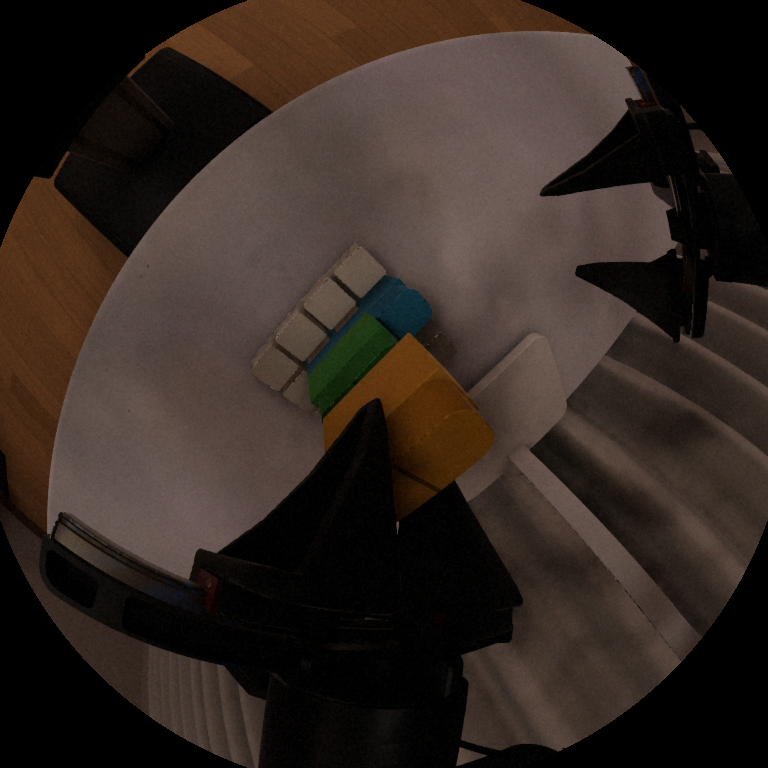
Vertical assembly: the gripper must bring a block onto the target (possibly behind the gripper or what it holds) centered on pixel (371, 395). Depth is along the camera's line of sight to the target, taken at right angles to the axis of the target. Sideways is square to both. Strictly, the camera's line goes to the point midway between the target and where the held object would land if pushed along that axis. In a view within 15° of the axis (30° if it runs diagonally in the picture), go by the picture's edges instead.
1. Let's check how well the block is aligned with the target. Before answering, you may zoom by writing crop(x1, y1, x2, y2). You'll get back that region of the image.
crop(260, 260, 510, 510)
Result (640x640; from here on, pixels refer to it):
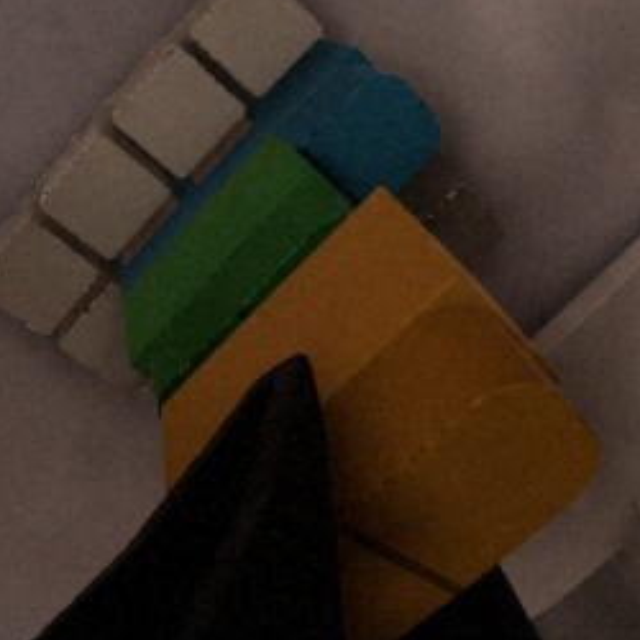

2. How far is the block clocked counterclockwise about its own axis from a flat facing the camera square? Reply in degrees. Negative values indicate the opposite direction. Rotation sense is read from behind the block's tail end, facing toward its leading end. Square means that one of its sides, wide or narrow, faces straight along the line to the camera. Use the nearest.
26

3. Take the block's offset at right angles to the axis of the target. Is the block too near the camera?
Yes

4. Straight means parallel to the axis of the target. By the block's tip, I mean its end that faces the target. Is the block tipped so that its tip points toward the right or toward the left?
Its tip points toward the right.

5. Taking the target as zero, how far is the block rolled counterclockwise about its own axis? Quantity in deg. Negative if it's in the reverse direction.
1

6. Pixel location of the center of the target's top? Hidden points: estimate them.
x=285, y=347

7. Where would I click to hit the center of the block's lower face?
x=317, y=343

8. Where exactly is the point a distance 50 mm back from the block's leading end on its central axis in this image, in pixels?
x=389, y=524

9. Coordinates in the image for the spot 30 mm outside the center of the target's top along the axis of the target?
x=330, y=429

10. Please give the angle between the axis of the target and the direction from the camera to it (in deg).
32°

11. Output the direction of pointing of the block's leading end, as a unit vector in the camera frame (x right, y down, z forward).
[-0.20, -0.48, 0.85]

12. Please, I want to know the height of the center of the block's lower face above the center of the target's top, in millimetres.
7 mm

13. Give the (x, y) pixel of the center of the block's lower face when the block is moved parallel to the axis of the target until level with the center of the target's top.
x=307, y=328

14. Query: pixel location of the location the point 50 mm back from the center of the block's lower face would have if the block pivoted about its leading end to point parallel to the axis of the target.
x=420, y=507
